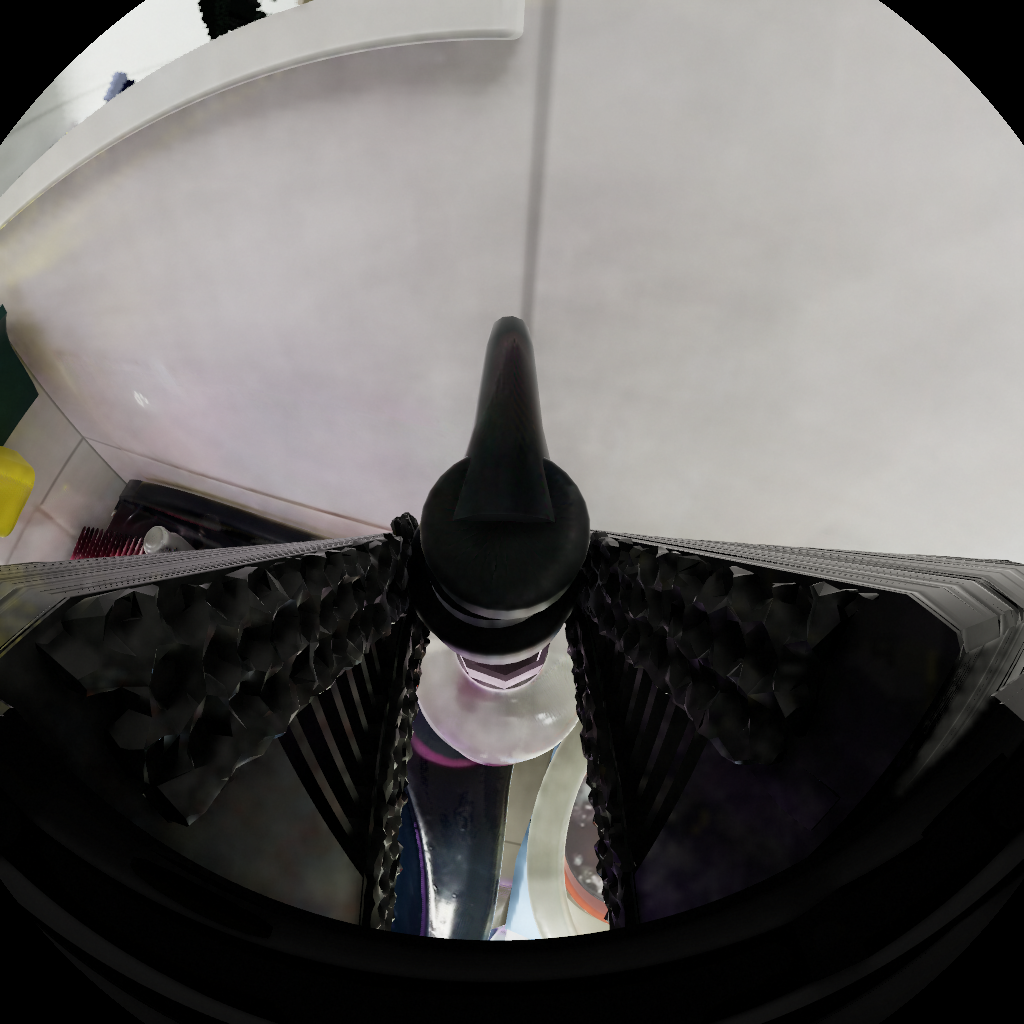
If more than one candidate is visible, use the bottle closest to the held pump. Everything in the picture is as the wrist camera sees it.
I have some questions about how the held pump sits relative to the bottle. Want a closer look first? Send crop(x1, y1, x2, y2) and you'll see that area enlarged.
crop(230, 330, 610, 710)
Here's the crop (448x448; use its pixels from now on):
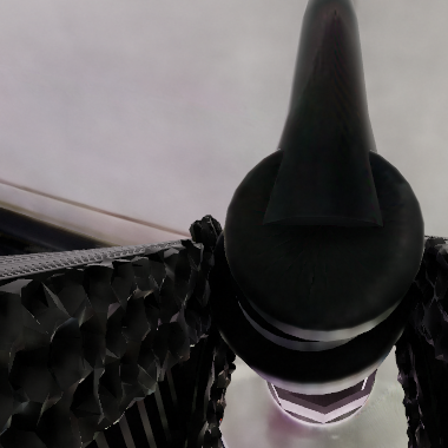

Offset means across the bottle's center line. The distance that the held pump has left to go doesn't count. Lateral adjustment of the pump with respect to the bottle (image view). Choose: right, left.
Right

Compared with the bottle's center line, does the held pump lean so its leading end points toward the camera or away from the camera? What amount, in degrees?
Away, 8°

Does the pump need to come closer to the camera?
Yes.

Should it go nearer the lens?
Yes
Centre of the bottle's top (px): x=321, y=353
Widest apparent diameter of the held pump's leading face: 176 px
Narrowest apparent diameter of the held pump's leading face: 172 px
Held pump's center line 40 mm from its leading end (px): x=307, y=213
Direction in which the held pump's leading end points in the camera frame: [-0.02, 0.39, 0.92]
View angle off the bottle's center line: 15°
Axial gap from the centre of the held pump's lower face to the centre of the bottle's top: 19.9 mm
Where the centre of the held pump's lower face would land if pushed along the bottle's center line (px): x=313, y=338
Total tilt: 8°
